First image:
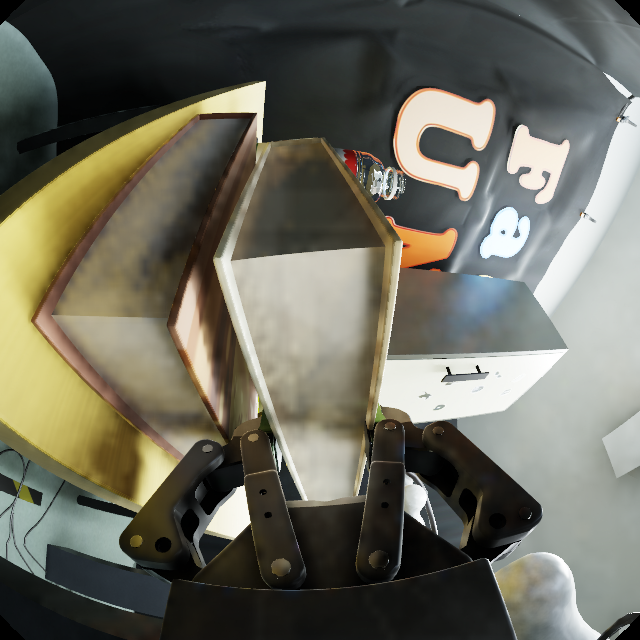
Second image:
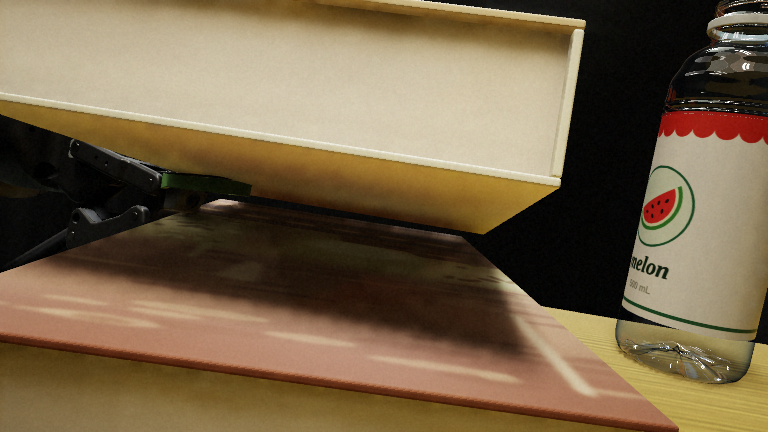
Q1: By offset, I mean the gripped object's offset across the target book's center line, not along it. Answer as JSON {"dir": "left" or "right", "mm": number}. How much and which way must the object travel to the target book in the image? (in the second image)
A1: {"dir": "right", "mm": 8.0}
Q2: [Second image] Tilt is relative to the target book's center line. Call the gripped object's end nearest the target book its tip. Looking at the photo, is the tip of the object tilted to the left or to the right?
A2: To the left.
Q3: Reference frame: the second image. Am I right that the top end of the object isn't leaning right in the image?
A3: No
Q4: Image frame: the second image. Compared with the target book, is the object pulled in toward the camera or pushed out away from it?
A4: Pushed out
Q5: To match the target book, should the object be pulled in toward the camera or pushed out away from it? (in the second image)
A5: Pulled in
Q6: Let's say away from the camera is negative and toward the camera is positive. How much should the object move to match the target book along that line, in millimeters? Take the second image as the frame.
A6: +9.2 mm
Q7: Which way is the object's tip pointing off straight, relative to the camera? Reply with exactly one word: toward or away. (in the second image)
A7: toward
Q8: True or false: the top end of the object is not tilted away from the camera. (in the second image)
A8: False
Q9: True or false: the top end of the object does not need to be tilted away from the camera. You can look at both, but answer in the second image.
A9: True
